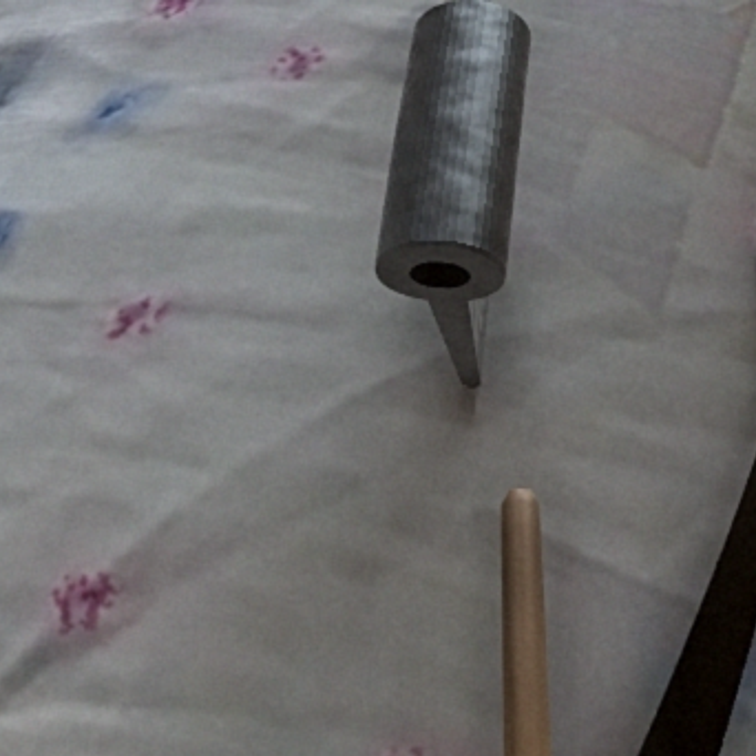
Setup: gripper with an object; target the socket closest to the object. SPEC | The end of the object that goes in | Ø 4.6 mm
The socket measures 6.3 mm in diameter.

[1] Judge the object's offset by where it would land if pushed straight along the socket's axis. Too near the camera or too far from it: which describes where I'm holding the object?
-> Too far from it.
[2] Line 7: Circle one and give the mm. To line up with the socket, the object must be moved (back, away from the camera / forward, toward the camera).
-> Forward, toward the camera, 1.8 mm
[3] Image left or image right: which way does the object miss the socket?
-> Image right
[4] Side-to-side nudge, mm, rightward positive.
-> -10.1 mm
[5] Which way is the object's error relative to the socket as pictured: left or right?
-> Right
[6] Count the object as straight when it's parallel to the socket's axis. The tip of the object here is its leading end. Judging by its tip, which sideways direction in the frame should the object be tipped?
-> Right
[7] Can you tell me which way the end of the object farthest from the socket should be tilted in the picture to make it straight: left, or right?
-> Left
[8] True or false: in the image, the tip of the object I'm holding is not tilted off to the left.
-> False
